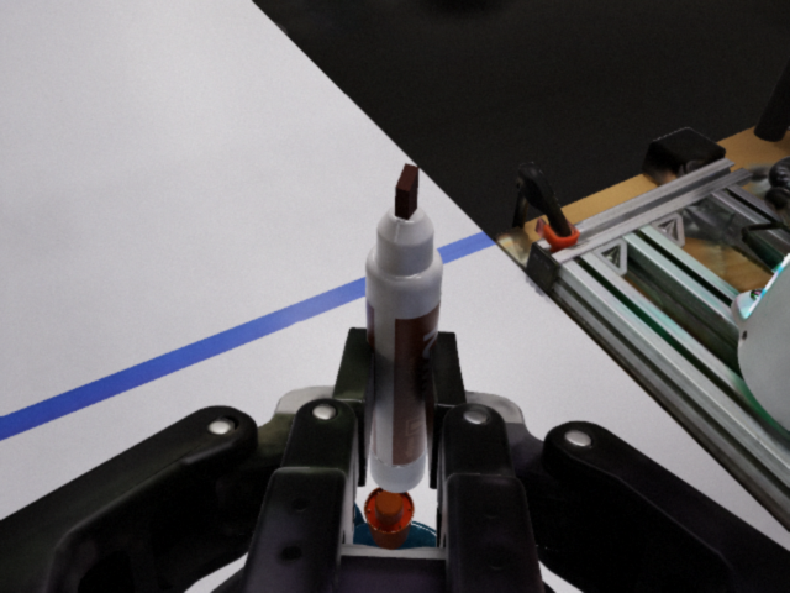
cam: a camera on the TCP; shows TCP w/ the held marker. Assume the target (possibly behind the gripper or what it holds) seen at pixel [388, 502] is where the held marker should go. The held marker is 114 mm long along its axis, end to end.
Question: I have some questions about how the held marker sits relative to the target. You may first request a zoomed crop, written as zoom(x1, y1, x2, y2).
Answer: zoom(330, 380, 500, 550)
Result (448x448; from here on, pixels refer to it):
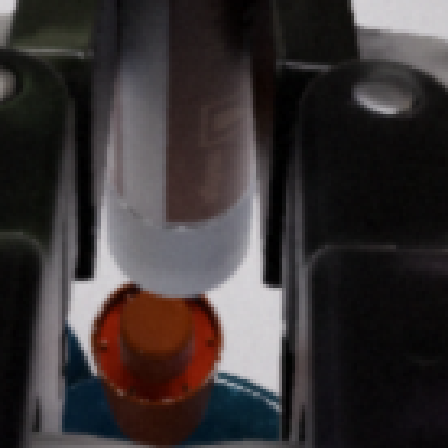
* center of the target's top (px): (156, 321)
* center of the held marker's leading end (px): (178, 230)
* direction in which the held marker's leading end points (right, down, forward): [-0.01, 0.70, 0.71]
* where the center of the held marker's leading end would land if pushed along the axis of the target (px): (178, 336)

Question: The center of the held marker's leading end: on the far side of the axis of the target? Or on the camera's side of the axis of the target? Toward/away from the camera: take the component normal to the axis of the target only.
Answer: camera's side
